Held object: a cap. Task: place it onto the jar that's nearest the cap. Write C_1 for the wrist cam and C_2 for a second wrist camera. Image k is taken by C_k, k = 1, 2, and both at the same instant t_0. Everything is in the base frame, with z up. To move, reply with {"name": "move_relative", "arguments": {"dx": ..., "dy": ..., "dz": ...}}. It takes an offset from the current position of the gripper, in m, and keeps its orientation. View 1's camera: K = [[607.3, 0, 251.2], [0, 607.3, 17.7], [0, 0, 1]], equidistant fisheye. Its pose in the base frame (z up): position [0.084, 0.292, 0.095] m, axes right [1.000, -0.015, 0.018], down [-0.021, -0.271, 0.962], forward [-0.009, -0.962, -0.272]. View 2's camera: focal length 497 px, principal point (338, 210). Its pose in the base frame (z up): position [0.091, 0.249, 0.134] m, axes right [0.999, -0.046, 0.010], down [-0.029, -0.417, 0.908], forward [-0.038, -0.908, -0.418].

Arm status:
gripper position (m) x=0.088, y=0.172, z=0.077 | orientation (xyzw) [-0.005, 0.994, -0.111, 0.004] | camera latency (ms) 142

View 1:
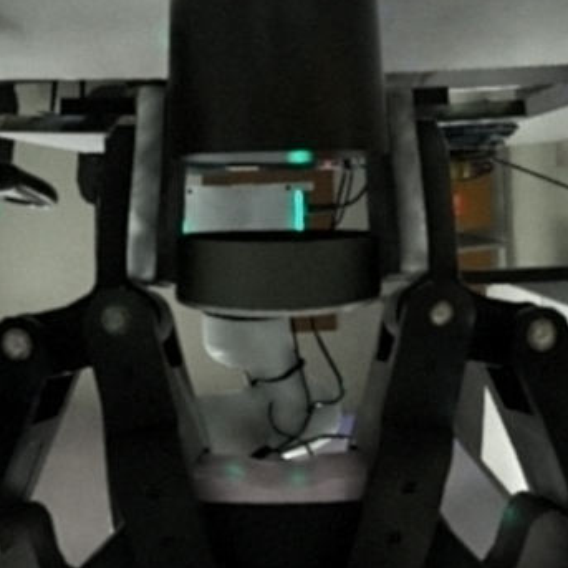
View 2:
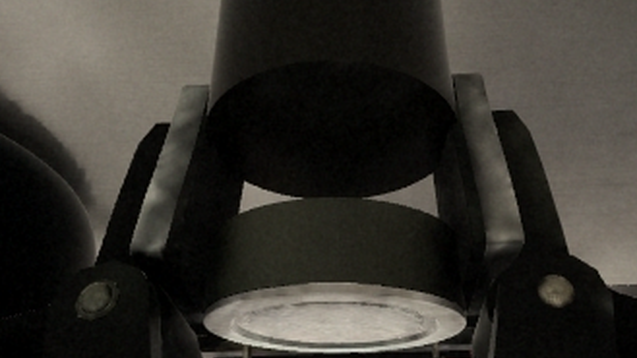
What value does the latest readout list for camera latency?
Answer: 142 ms

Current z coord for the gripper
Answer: 0.077 m
